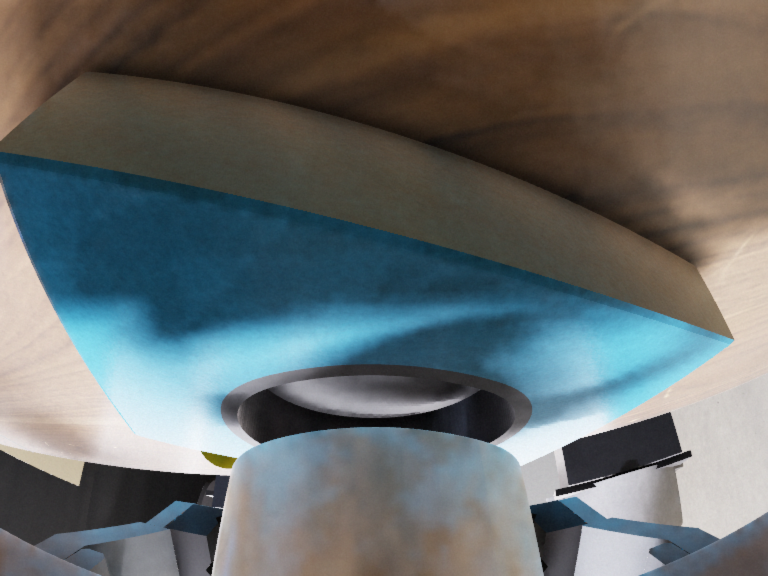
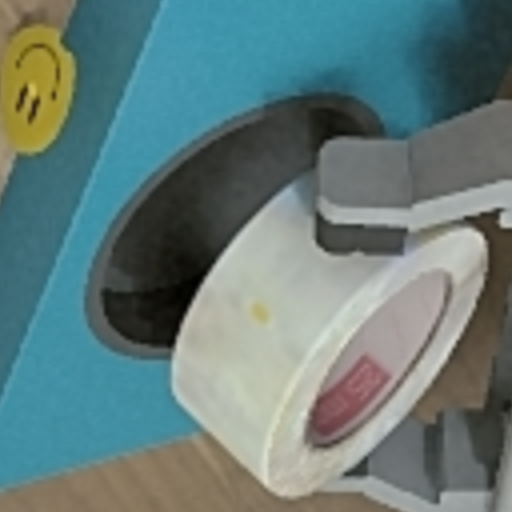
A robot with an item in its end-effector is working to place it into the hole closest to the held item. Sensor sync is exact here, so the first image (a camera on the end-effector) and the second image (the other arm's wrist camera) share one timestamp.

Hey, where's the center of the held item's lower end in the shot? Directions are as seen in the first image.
(375, 498)

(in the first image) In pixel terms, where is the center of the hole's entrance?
(375, 436)

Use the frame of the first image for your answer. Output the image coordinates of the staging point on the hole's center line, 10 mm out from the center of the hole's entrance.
(375, 474)

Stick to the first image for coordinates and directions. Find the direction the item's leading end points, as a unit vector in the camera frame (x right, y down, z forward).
[-0.03, -0.61, 0.79]

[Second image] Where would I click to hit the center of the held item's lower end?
(284, 280)

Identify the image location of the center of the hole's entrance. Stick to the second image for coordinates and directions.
(241, 230)

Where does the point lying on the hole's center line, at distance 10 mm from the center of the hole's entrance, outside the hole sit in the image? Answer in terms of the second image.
(265, 262)

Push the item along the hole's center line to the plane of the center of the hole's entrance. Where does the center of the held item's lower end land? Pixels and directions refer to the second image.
(246, 228)

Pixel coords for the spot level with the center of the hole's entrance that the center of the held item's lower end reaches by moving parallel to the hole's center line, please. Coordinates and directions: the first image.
(375, 434)

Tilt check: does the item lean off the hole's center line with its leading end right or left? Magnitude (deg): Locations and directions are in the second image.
11.1° left

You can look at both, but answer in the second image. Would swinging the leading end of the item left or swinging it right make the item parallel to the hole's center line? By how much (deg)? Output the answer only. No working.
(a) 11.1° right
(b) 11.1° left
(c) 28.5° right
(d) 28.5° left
a

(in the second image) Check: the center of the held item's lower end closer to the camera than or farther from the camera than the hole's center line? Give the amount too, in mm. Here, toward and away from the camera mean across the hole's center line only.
0 mm

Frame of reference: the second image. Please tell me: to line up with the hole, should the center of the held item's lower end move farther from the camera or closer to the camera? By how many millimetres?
0 mm

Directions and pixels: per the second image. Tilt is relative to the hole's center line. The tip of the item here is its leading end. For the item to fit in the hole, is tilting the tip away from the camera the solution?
Yes

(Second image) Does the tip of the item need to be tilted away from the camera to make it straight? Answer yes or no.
yes

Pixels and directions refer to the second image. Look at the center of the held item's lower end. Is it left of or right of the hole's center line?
right

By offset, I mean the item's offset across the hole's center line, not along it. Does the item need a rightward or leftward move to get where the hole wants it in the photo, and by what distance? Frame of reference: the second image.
Leftward, 1 mm

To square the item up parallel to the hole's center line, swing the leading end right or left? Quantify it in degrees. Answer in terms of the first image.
0.8° right

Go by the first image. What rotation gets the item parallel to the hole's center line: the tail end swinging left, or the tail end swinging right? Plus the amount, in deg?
0.8° left
